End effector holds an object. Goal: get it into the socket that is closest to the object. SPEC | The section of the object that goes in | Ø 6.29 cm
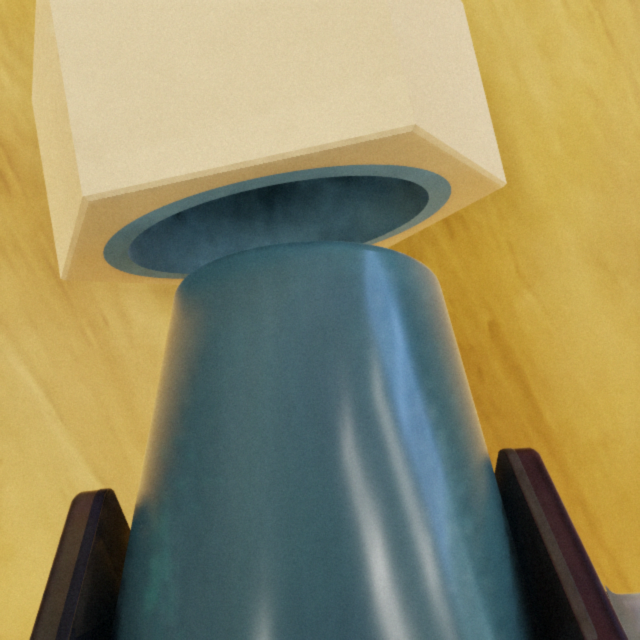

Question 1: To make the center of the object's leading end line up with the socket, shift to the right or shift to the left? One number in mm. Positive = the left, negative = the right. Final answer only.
2.9

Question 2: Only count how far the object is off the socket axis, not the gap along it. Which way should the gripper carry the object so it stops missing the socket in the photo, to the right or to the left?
It should carry it to the left.

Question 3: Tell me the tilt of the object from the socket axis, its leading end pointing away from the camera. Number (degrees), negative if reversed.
13

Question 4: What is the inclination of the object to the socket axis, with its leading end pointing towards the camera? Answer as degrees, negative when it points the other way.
-13

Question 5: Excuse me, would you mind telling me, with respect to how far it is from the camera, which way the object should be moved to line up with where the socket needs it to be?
Farther from the camera

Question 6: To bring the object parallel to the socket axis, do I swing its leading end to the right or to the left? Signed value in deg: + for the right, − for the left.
-8

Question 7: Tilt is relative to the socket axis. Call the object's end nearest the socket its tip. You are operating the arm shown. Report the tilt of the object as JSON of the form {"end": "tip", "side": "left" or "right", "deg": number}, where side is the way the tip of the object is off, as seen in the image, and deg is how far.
{"end": "tip", "side": "right", "deg": 8}
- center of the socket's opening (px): (281, 234)
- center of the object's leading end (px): (307, 295)
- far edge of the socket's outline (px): (289, 263)
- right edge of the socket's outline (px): (426, 205)
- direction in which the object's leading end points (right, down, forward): [-0.05, -0.95, 0.32]
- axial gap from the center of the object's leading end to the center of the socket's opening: 14.5 mm
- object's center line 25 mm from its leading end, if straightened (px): (331, 411)
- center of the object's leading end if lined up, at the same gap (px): (294, 299)
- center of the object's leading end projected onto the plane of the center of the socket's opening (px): (294, 229)
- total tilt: 15°
